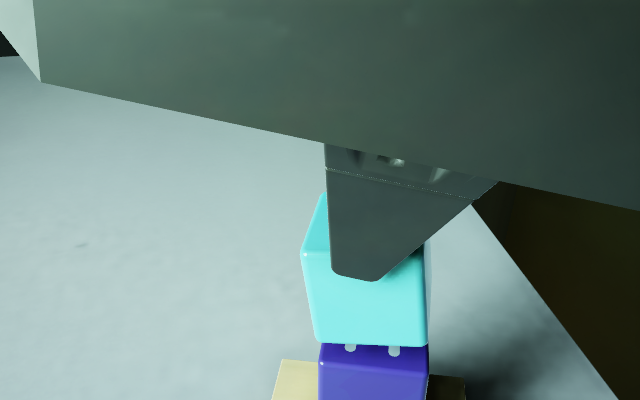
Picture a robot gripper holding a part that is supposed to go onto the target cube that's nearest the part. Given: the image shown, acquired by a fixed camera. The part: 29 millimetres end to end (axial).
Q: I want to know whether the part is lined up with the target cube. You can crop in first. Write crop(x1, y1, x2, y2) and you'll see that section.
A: crop(290, 200, 490, 400)
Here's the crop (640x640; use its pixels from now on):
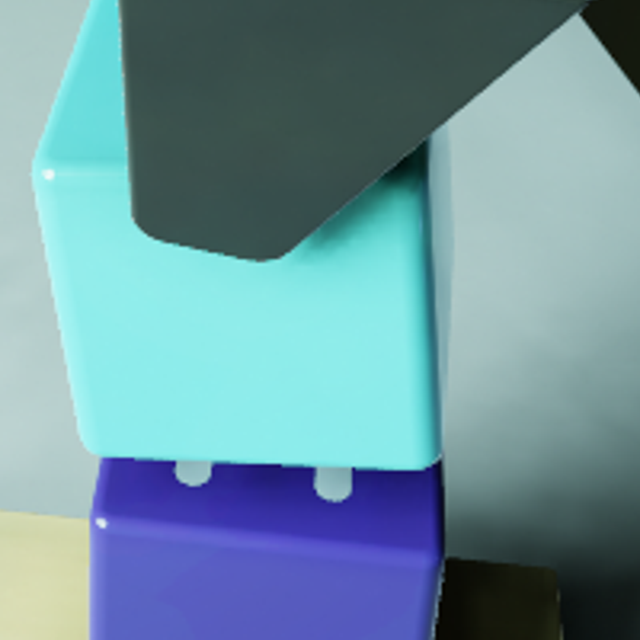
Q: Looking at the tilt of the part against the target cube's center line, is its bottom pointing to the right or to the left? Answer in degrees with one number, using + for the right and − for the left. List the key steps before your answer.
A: Bottom at (276, 346)
10 mm back along its center line: (266, 255)
If it were straight, that would be at (283, 255)
The difference has a component of 16.7 px to the left
At about 12.16 px/mm, that's 16.7 / 12.16 = 1.4 mm
Its upper end leans asin(1.4 / 10) = 8° that way, so its bottom points to the right
Final answer: +8
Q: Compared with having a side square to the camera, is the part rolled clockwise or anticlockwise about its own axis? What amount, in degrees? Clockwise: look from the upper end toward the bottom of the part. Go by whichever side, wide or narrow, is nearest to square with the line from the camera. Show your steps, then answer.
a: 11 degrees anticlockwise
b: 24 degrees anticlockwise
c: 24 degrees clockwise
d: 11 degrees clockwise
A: Across its bottom, its midline runs from (110, 341) to (449, 351)
Square to the camera, that would run from (107, 362) to (448, 330)
So it's rolled about 11° clockwise
Final answer: d
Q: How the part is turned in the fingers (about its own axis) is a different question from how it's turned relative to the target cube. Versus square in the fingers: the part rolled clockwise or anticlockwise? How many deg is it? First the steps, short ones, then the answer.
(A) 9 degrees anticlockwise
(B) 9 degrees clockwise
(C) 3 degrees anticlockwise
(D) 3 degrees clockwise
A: Across its bottom, its midline runs from (110, 341) to (449, 351)
Square in the fingers, that would run from (108, 348) to (450, 344)
So it's rolled about 3° clockwise
Final answer: D
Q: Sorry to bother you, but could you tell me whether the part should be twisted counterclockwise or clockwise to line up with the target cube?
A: Counterclockwise
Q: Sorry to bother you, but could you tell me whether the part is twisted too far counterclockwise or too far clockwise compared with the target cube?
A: Clockwise
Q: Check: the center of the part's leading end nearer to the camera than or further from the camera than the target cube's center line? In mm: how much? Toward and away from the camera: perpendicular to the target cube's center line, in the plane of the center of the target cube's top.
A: further, 0.4 mm
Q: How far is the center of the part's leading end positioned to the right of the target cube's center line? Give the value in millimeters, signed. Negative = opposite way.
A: -0.4
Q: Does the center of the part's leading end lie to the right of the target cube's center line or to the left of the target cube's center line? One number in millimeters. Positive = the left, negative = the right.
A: +0.4
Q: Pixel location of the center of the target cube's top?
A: (276, 415)
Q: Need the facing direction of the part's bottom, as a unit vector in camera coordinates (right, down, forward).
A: [0.13, 0.85, 0.51]
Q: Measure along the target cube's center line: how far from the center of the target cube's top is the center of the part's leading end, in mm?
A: 7.5 mm
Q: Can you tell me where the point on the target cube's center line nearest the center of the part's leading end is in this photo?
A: (281, 350)
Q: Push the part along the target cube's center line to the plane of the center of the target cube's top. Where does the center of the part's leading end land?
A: (271, 411)
